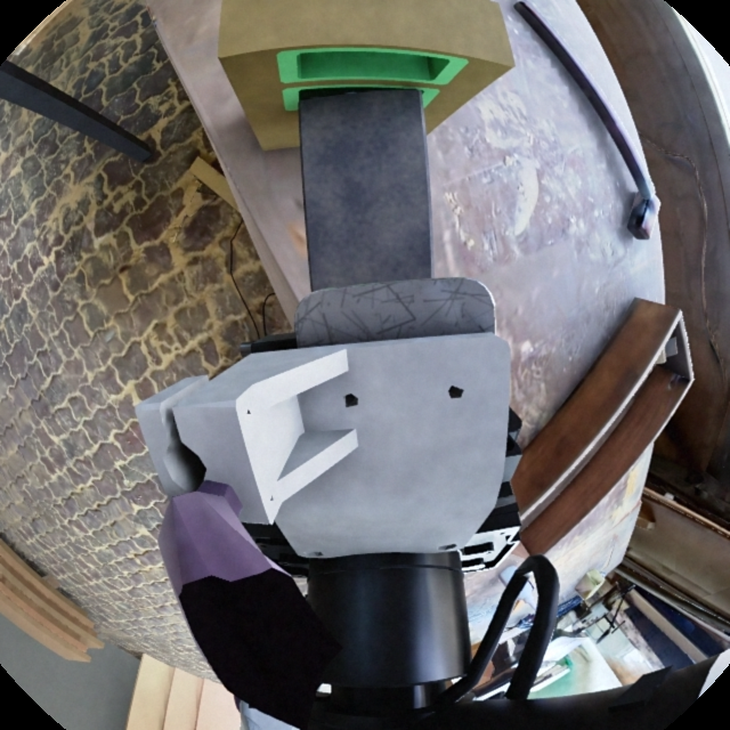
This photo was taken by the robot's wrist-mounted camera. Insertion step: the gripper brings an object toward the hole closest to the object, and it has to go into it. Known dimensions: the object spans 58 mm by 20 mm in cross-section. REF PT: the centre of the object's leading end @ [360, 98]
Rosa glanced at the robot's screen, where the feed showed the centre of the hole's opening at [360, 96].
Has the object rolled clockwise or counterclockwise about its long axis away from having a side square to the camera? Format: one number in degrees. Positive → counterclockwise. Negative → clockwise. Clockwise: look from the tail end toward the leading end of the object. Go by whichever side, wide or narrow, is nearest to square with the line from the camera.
4
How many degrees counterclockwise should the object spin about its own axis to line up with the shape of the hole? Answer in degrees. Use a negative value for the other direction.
-14
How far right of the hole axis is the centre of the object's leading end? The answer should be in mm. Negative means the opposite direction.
-0.1
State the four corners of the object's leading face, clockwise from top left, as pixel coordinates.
[296, 98], [421, 87], [418, 103], [307, 112]
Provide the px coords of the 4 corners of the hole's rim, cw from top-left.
[298, 89], [425, 90], [412, 106], [299, 107]
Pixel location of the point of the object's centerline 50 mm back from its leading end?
[366, 190]
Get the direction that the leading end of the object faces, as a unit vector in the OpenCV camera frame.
[-0.06, -0.93, -0.36]
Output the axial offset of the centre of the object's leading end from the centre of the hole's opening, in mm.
1.2 mm
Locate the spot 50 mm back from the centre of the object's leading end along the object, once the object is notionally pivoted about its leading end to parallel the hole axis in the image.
[368, 190]
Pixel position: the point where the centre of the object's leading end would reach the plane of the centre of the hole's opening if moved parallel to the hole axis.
[360, 96]
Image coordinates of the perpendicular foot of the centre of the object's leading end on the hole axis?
[360, 98]
